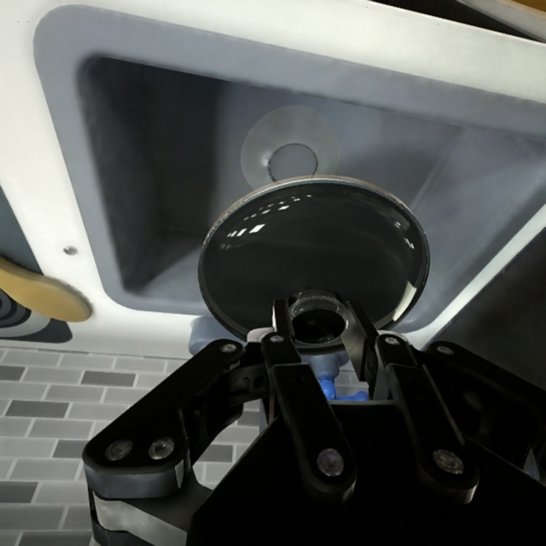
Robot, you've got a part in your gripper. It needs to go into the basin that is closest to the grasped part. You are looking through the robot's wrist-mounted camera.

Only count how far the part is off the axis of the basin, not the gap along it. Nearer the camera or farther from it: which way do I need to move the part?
Nearer the camera.

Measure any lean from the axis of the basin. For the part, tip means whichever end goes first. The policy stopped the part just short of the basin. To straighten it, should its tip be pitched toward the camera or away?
Its tip should be pitched toward the camera.

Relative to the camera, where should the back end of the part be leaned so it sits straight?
Away from the camera

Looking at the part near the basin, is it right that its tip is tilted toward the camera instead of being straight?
No
